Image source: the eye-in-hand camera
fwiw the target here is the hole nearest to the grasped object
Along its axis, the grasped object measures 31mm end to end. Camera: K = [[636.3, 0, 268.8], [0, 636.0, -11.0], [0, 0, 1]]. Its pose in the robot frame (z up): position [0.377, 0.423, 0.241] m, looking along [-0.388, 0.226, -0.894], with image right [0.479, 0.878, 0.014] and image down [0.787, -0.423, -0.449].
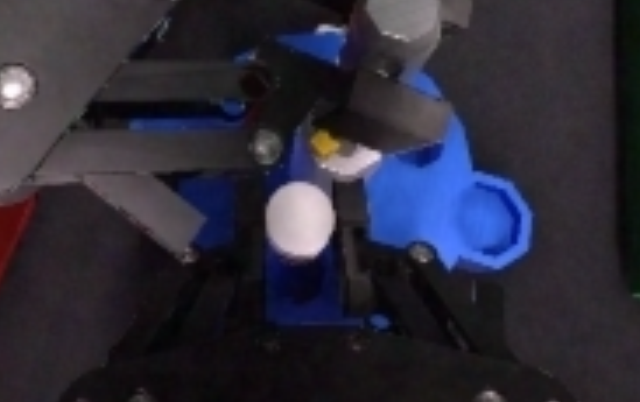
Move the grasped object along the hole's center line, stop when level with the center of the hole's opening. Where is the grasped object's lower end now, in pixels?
(293, 237)
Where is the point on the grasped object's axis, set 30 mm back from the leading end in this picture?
(299, 218)
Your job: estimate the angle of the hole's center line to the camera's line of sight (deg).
4.3°
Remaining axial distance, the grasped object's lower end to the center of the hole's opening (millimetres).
Hard to tell when looking along the axis: about 0 to 17 mm. A side view would settle it.
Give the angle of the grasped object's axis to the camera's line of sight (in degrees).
7.2°
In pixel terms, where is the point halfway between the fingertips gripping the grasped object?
(298, 200)
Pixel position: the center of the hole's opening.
(299, 270)
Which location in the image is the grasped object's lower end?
(295, 232)
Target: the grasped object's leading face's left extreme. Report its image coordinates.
(265, 232)
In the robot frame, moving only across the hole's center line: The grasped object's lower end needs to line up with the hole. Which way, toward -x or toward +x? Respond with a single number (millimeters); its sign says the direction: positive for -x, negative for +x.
-9.4
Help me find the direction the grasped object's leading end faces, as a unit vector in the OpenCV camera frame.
[0.00, 0.47, 0.88]
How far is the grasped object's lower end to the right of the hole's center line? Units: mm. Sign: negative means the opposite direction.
-1.5
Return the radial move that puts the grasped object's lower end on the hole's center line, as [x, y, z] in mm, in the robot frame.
[9.4, -3.4, 0.0]
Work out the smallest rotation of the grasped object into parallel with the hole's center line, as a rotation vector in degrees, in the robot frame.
[0, 1, 0]
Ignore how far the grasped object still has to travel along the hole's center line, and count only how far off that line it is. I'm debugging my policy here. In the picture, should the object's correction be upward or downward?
Downward
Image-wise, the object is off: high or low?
High
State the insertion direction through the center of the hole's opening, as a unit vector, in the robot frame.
[0.00, 0.00, -1.00]
